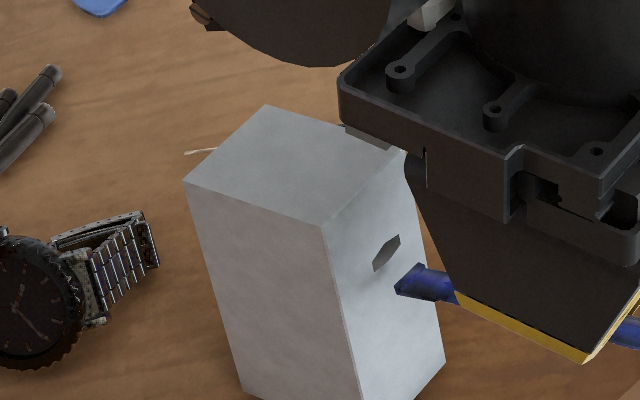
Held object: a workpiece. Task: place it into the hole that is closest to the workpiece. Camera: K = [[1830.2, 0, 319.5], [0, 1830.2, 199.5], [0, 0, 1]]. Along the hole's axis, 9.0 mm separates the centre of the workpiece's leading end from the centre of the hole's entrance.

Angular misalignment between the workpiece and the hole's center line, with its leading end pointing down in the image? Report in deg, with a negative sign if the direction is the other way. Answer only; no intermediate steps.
5
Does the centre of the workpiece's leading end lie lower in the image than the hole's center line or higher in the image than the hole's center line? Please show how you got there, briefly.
Leading end at (406, 278), hole at (386, 252)
Gap along the axis ≈ 9.0 mm
Pushed straight in, it lands at (379, 268)
Its miss has a component of 17.7 px down in the image
Scale that way ≈ 3.76 px/mm
Offset = 17.7 / 3.76 = 4.7 mm
Answer: lower
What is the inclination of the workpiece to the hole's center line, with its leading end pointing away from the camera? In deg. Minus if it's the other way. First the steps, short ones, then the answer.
If it were straight, the workpiece would be seen about 59° from end-on
It's seen about 52° from end-on
Its back end leans 59 - 52 = 7° toward the camera, so its leading end points away from the camera
Answer: 7
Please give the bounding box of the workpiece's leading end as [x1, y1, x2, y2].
[392, 261, 420, 295]
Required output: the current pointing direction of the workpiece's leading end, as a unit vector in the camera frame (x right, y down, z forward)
[-0.74, -0.14, 0.66]
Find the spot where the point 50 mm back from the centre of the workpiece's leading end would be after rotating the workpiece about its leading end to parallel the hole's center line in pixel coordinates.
(571, 335)
